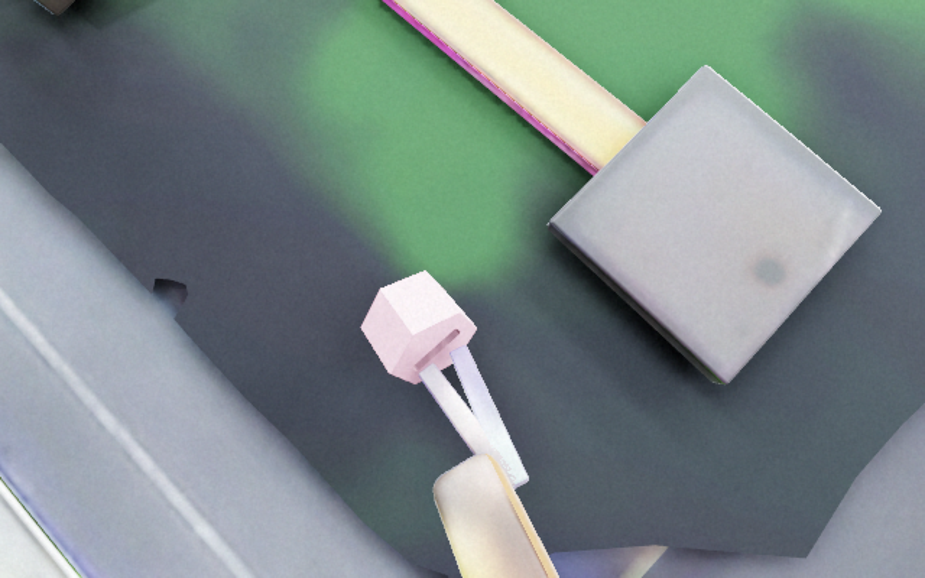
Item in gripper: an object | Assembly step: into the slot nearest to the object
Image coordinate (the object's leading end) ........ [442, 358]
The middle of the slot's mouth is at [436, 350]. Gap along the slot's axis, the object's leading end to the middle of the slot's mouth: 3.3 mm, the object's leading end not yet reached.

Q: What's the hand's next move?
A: Tilt the object's back end 8° right and 9° farther from the camera, pivoting on its leading end. Twist it 11° counterclockwise, as seen from its back end. Then guide it straight in.

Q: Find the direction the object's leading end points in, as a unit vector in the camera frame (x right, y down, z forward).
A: [-0.40, -0.61, 0.68]

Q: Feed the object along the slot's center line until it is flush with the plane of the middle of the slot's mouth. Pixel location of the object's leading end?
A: [436, 350]

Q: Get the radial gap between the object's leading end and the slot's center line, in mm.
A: 0.4
